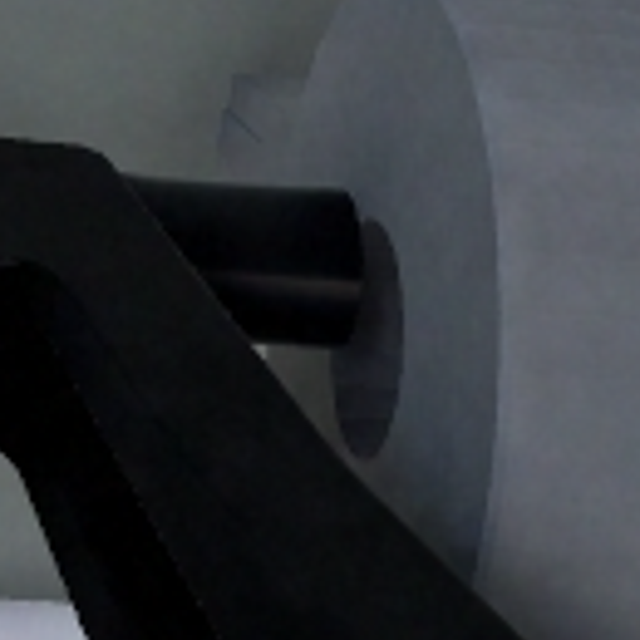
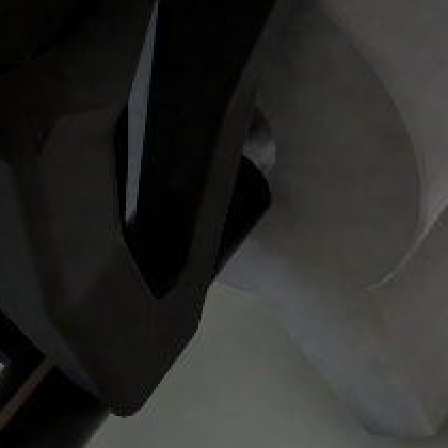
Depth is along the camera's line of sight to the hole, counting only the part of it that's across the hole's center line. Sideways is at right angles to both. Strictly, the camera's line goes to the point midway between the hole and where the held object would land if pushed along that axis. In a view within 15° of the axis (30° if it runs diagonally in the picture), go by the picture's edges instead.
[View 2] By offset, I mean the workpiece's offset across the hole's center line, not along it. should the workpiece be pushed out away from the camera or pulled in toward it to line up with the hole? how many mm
pulled in toward the camera, 5.7 mm
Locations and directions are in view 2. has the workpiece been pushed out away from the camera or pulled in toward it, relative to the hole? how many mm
pushed out away from the camera, 5.7 mm
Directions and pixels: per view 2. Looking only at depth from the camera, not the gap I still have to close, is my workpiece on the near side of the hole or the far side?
It's on the far side.
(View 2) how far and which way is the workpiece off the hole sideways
5.2 mm right
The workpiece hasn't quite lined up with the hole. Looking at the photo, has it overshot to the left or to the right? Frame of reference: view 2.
It has overshot to the right.
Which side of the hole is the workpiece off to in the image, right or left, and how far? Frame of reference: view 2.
Right, 5.2 mm
